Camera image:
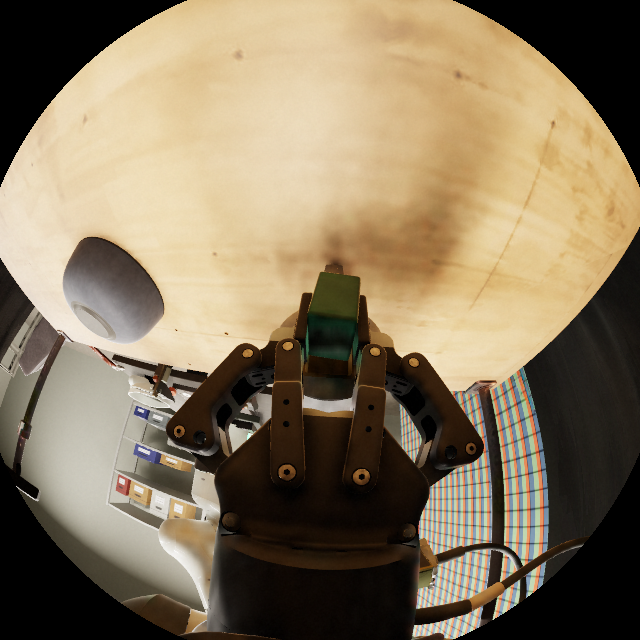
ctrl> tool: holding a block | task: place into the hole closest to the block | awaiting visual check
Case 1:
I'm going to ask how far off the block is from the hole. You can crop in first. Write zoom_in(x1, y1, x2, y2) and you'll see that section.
zoom_in(280, 280, 420, 420)
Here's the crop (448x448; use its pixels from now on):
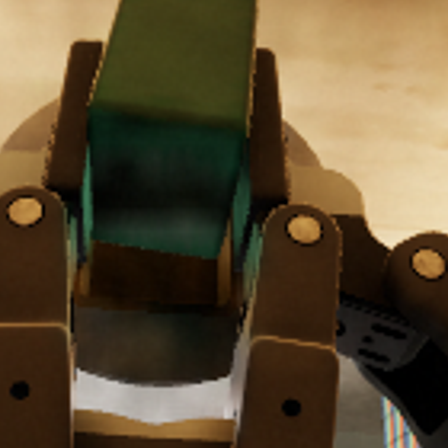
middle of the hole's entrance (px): (159, 209)
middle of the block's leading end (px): (166, 176)
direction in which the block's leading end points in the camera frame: [-0.04, 0.69, 0.72]
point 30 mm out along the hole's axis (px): (167, 115)
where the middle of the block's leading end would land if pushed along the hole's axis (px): (165, 185)
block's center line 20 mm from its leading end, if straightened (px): (171, 114)

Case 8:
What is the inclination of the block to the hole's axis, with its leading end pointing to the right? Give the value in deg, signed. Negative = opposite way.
-1.0

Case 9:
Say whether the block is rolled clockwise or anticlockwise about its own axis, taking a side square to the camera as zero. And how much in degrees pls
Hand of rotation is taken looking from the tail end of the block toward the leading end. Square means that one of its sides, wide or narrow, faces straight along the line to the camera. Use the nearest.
2.6° clockwise

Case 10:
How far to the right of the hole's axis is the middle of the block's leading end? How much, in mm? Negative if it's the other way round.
0.7

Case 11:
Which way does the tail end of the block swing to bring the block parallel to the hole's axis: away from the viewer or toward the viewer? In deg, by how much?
5.5° toward

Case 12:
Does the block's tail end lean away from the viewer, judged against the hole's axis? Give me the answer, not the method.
yes

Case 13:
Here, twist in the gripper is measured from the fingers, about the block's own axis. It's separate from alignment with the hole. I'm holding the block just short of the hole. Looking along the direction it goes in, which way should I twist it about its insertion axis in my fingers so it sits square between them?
Counterclockwise

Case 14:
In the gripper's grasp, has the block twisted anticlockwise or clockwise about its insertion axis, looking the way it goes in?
Clockwise

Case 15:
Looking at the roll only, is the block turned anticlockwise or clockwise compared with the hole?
clockwise

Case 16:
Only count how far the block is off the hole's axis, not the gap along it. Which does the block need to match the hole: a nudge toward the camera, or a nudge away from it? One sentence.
It needs a nudge toward the camera.

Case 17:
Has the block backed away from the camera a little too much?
Yes
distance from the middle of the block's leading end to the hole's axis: 6.1 mm
